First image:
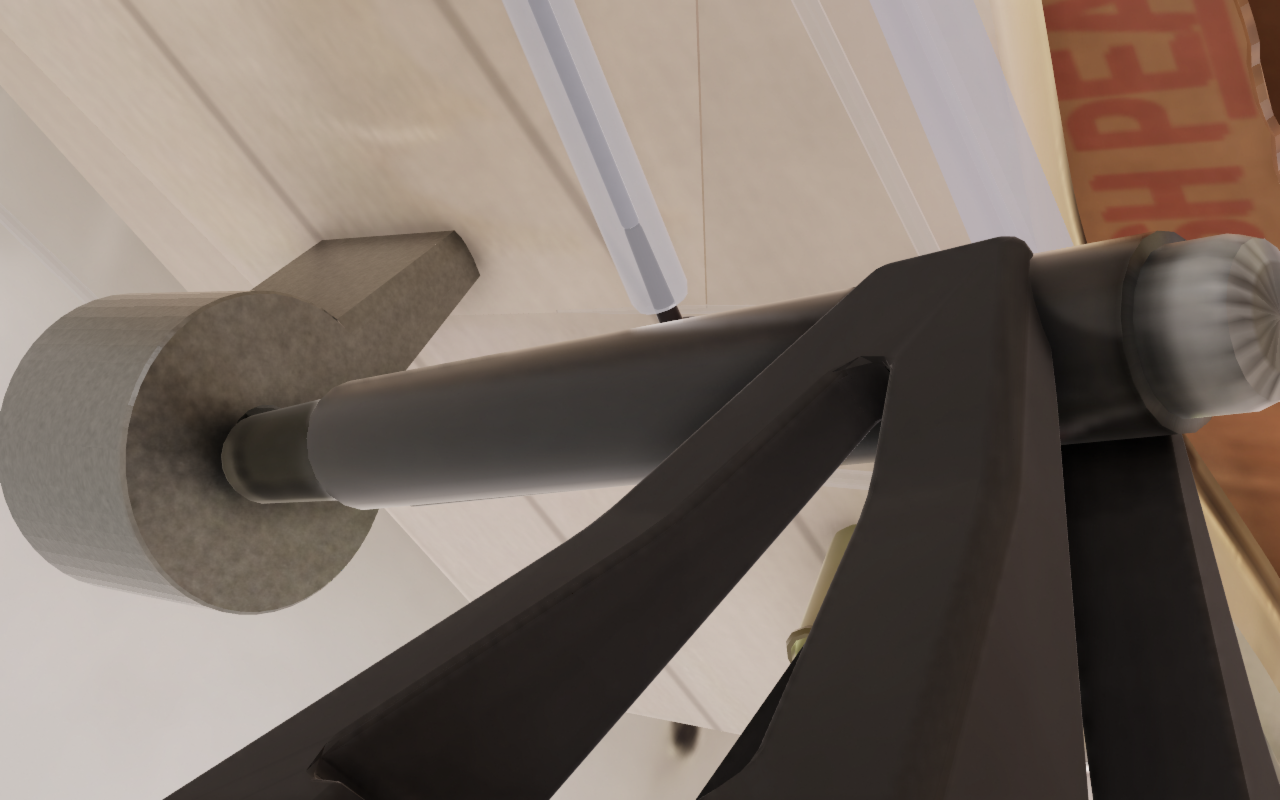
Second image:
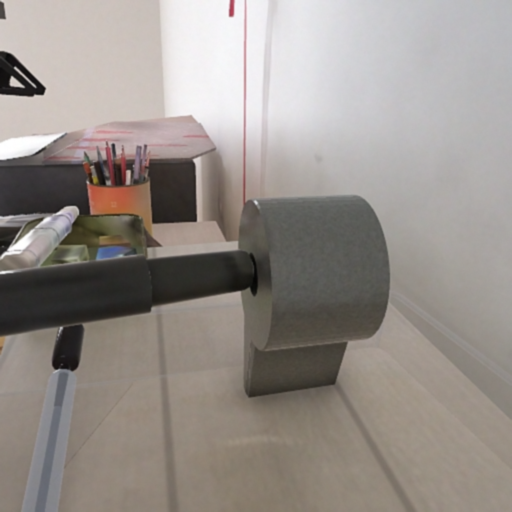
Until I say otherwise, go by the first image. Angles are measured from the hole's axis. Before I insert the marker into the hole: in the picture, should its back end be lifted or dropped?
Dropped

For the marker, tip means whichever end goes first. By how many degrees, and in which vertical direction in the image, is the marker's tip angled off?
6° down

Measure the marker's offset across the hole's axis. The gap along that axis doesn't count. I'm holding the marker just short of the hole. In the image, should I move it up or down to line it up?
up

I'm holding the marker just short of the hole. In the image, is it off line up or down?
down

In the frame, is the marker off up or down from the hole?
down

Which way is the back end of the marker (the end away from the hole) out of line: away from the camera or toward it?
Toward it

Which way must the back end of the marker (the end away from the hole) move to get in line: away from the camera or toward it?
Away from the camera

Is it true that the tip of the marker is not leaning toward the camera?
Yes

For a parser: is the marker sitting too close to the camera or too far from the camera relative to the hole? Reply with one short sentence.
It is too close to the camera.

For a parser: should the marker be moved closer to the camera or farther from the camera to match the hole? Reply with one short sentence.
It should be moved farther from the camera.

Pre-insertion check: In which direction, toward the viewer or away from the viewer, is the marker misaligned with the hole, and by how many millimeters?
Toward the viewer, 3.3 mm
